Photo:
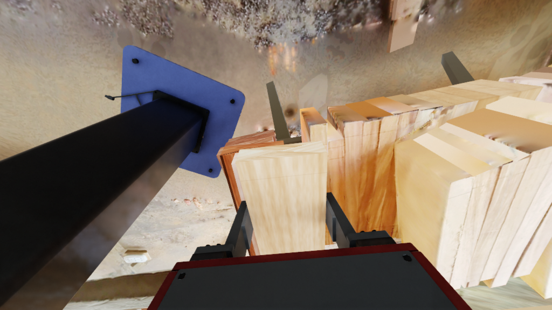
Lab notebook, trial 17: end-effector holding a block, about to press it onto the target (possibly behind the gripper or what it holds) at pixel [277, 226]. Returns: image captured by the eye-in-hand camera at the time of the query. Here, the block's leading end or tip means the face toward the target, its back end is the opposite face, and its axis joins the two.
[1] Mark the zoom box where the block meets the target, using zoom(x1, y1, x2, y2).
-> zoom(160, 50, 410, 300)
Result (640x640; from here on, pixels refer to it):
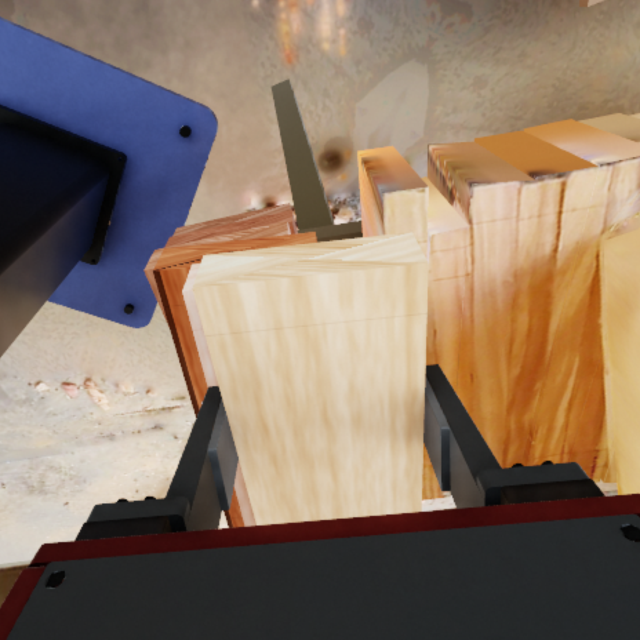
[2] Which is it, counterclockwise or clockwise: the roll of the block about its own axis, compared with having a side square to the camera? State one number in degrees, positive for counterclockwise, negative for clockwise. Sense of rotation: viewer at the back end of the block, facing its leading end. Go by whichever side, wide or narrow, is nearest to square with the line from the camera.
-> 1
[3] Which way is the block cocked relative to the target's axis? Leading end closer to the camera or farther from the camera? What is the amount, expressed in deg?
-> Closer, 1°
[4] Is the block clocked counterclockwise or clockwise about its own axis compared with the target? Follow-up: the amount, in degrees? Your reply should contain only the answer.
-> Counterclockwise, 1°
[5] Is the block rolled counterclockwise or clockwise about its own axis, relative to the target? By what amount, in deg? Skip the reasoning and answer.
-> Counterclockwise, 1°
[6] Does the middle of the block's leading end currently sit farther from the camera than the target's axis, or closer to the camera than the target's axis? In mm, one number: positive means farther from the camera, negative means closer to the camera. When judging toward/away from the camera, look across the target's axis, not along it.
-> -21.1
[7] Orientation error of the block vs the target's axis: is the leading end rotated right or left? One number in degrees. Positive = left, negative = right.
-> -1
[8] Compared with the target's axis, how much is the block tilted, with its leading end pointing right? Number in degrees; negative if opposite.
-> 1
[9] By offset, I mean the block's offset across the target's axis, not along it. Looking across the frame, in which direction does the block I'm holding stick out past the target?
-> To the right.
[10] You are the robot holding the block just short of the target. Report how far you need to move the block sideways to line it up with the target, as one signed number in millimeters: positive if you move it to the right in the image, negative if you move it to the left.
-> -14.4 mm
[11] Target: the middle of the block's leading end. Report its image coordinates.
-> (329, 435)
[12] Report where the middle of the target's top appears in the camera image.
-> (300, 452)
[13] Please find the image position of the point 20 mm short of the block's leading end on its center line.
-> (333, 473)
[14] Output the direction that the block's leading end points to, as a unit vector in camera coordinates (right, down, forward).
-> [-0.01, -0.50, 0.87]
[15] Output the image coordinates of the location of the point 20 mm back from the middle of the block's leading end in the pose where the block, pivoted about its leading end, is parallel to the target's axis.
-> (333, 472)
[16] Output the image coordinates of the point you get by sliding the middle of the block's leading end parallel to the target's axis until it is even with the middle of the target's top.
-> (327, 419)
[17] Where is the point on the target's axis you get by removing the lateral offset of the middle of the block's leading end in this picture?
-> (301, 468)
